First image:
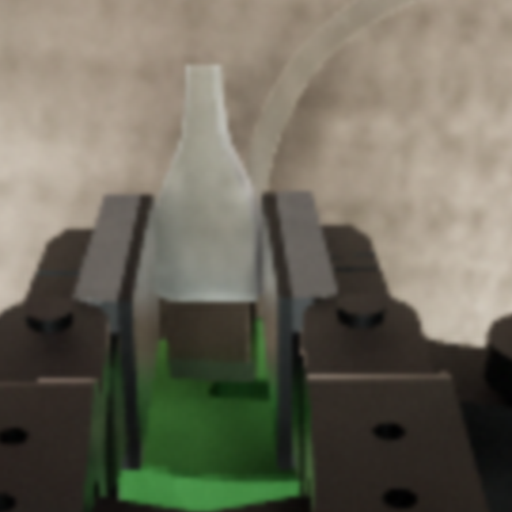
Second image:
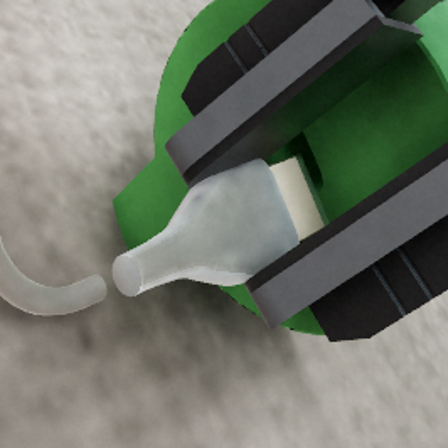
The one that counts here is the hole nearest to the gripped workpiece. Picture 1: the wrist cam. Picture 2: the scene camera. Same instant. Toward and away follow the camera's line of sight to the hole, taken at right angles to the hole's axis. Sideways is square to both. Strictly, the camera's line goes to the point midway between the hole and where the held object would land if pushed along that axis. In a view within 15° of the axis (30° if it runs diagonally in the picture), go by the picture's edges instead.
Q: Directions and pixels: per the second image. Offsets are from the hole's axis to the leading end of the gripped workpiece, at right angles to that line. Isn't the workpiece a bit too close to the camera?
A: Yes

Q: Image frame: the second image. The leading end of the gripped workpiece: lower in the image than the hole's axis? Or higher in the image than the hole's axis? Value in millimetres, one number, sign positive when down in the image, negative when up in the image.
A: 7.0

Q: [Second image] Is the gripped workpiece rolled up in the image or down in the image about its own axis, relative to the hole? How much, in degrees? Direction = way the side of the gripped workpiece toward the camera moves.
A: down, 1.5°

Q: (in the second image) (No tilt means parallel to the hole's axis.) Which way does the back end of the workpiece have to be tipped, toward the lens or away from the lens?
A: Toward the lens

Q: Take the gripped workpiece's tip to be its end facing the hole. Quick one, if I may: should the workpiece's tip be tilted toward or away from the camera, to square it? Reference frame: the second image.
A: Away

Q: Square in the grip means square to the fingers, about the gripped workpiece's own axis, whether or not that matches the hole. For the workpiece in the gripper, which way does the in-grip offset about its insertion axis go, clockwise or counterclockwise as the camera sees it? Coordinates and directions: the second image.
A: clockwise
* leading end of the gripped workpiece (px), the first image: [213, 377]
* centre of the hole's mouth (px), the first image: [265, 389]
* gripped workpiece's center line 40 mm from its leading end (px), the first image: [204, 95]
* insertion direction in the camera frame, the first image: [0.03, 1.00, 0.06]
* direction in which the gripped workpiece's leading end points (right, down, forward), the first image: [0.03, 1.00, 0.03]
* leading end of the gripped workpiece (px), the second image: [308, 190]
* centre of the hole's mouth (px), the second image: [289, 151]
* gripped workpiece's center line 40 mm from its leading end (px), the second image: [148, 265]
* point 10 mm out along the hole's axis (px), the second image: [258, 162]
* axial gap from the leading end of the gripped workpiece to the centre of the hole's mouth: 2.1 mm
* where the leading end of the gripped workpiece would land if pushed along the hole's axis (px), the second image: [314, 188]
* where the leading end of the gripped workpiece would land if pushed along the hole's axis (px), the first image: [213, 391]
